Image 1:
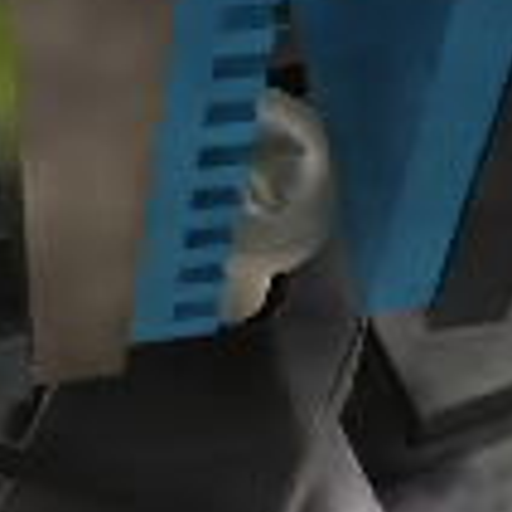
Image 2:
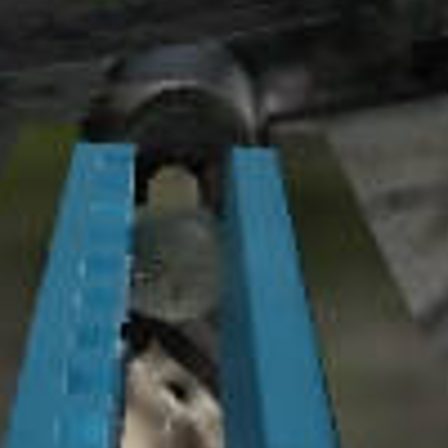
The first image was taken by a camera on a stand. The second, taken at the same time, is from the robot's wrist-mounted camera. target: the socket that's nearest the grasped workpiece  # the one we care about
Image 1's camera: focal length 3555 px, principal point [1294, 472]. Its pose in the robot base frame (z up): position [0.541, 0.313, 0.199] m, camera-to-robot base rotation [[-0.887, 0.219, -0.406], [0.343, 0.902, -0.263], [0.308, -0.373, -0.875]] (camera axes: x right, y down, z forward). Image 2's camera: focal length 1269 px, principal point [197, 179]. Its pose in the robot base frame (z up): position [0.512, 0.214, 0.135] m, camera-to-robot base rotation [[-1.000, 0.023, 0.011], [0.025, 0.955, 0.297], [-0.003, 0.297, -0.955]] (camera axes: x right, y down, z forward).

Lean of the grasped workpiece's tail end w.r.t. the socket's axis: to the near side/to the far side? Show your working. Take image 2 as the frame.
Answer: Leading end at [173, 188]
10 mm back along its center line: [172, 240]
If it were straight, that would be at [170, 231]
The difference has a component of 9.5 px to the far side
At about 13.22 px/mm, that's 9.5 / 13.22 = 0.7 mm
Its tail end leans asin(0.7 / 10) = 4° that way, so its leading end points to the near side
=> far side
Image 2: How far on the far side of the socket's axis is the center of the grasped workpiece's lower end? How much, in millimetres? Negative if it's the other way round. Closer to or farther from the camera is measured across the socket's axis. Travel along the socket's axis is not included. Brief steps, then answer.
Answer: Image 2: leading end at [173, 188], socket at [186, 178]
Image 1: leading end at [223, 287], socket at [241, 283]
Let g be the gap along the axis, d the offset away from image 2's camera, and s the offset to the right in image 2
s ≈ -1.0 mm
In image 2 it looks 0.8 mm out along the axis: 0.3 g + 0.95 d + 0.02 s = 0.8
In image 1 it looks -0.3 mm out along the axis: 0.42 g - 0.87 d + 0.25 s = -0.3
Solving: g = 1.0 mm, d = 0.5 mm
=> 0.5
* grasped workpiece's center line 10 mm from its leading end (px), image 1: [239, 207]
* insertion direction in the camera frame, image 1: [-0.31, 0.37, 0.88]
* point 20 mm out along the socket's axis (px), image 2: [182, 270]
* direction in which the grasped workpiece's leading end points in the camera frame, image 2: [-0.01, -0.37, 0.93]
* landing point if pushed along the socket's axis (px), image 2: [173, 184]
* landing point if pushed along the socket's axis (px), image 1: [222, 296]
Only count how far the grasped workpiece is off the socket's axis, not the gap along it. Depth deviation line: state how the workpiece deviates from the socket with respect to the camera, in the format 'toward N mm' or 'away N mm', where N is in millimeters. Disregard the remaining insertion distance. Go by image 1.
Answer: toward 0.8 mm
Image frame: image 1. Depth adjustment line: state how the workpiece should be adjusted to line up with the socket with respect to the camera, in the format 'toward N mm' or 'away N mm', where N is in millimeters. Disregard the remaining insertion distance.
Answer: away 0.8 mm
